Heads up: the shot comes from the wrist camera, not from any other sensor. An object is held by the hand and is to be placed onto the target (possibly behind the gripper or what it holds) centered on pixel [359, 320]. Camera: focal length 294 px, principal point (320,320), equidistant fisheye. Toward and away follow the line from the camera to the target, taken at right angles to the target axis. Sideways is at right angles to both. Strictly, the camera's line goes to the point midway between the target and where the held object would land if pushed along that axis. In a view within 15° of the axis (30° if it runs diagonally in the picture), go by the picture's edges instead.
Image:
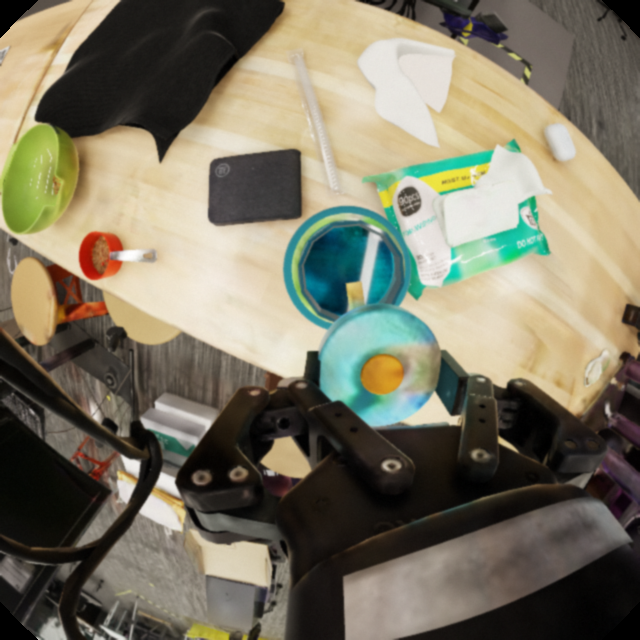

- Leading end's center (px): (376,362)
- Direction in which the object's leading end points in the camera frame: [0.01, -0.21, 0.98]

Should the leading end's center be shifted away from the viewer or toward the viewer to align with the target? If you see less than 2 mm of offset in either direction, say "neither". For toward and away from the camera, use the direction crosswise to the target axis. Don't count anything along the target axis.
Toward

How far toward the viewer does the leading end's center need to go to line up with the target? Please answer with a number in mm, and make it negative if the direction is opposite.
+25

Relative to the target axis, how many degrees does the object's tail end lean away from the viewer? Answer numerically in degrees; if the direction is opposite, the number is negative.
-0.5

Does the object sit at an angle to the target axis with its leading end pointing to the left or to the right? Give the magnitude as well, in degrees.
1.5 degrees left
